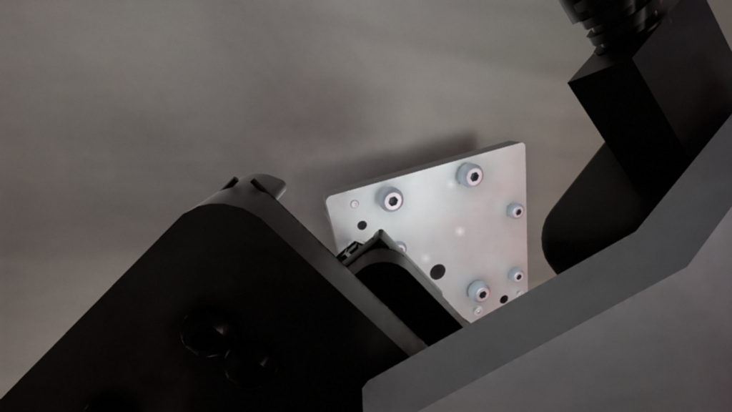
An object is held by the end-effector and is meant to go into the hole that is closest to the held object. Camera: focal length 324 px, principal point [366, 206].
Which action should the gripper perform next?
Tilt the object's rear end 6.1° right and 9.7° down in the image, pivoting on its leading end. Move the object 5.8 mm right and 8.6 mm up in the image. Then push it straight in.
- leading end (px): [351, 243]
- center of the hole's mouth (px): [362, 225]
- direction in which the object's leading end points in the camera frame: [-0.18, -0.15, 0.97]
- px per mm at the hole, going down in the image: 1.8
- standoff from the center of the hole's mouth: 1.3 mm
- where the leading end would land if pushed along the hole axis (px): [351, 242]
